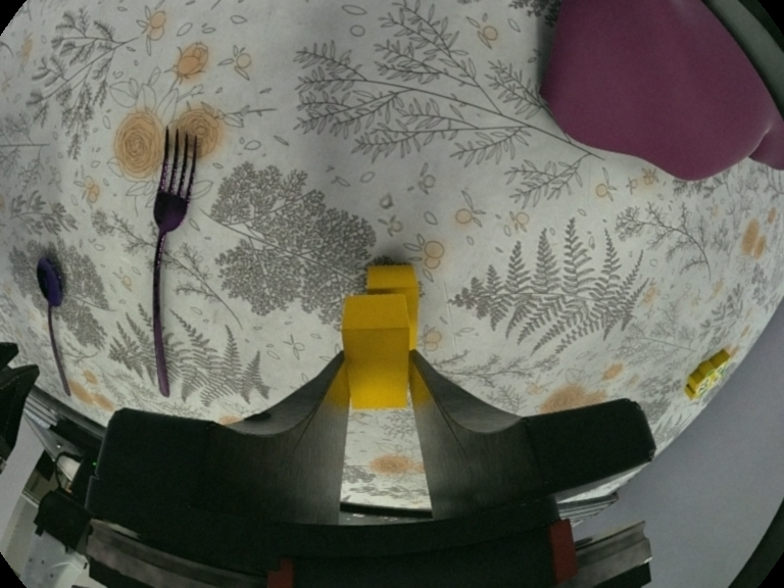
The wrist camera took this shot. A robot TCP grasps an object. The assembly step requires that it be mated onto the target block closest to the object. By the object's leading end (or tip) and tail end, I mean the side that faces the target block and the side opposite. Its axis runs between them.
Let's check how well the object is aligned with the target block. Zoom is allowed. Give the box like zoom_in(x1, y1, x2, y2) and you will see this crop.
zoom_in(270, 250, 430, 410)
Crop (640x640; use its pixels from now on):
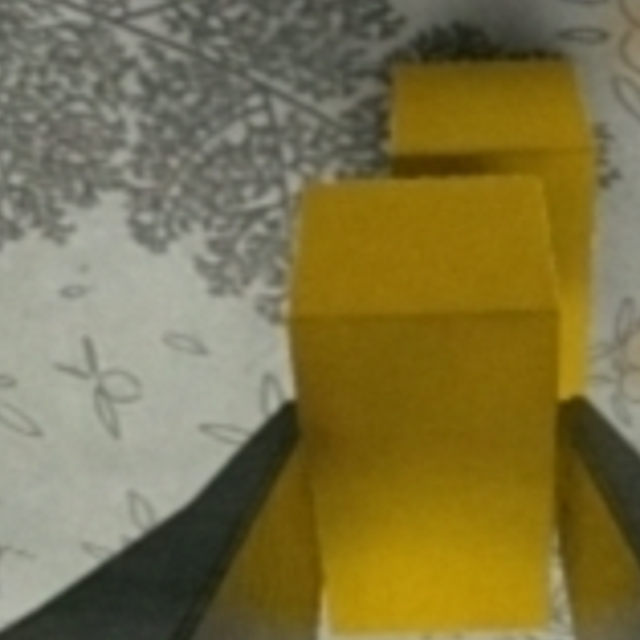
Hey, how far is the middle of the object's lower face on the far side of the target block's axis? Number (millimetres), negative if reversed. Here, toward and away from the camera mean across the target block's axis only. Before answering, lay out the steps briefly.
Leading end at (428, 350), target block at (495, 316)
Gap along the axis ≈ 11.2 mm
Pushed straight on, it lands at (427, 295)
Its miss has a component of 25.2 px to the near side
Scale that way ≈ 6.18 px/mm
Offset = 25.2 / 6.18 = 4.1 mm
Answer: -4.1
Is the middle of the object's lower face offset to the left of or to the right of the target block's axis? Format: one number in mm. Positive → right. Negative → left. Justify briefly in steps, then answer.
Leading end at (428, 350), target block at (495, 316)
Gap along the axis ≈ 11.2 mm
Pushed straight on, it lands at (427, 295)
Its miss has a component of 66.4 px left
Scale that way ≈ 7.74 px/mm
Offset = 66.4 / 7.74 = 8.6 mm
Answer: -8.6
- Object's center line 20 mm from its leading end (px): (431, 467)
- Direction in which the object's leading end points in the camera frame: [-0.05, -0.53, 0.84]
